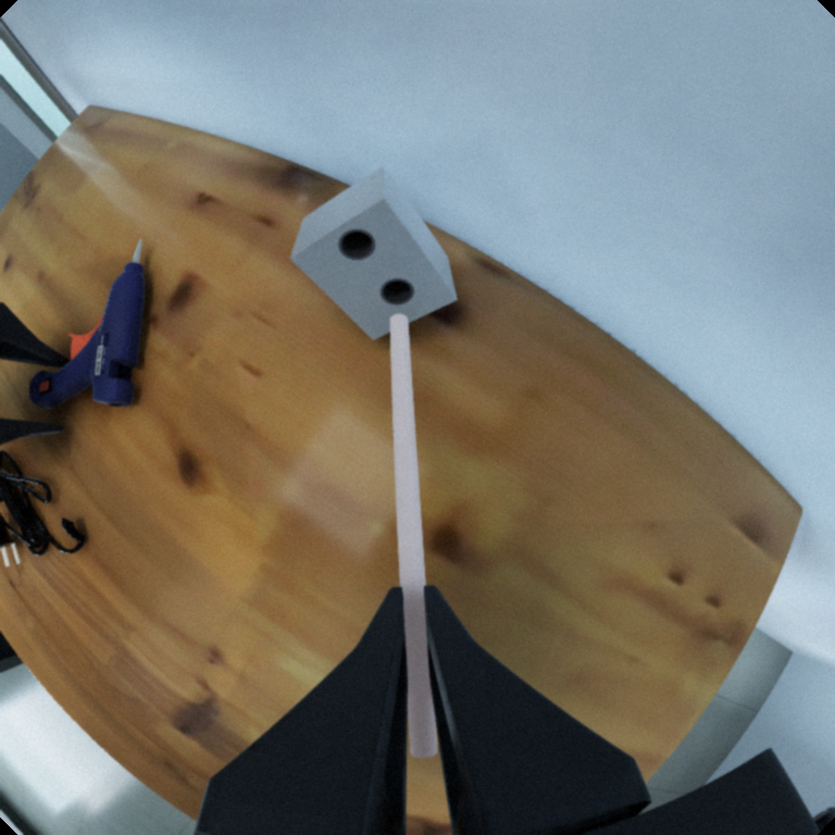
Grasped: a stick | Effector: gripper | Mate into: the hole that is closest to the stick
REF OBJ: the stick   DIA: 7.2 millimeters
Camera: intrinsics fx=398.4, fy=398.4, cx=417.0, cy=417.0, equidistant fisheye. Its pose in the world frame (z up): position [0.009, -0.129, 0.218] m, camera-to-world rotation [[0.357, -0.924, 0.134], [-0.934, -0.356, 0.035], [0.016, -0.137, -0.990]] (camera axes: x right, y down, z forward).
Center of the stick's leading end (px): (398, 319)
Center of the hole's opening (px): (397, 292)
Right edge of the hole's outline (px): (411, 291)
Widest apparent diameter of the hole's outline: 28 px
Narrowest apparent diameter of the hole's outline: 22 px
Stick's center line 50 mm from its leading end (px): (404, 428)
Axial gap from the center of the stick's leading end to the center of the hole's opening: 27.6 mm
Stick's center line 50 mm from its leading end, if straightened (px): (404, 424)

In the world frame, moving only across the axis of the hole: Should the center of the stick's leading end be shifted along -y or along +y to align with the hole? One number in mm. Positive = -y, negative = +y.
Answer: 1.2

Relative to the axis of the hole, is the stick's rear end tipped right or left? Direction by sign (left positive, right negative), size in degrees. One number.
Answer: 0.2

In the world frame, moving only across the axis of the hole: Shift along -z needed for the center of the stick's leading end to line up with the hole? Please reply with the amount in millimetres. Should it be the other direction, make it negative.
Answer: 6.8

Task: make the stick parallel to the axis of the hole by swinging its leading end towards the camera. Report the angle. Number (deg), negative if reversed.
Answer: -3.3

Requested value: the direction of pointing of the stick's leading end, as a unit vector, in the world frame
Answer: [0.84, 0.38, -0.39]

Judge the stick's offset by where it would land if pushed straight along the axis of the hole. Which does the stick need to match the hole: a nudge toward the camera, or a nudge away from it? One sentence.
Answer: It needs a nudge away from the camera.
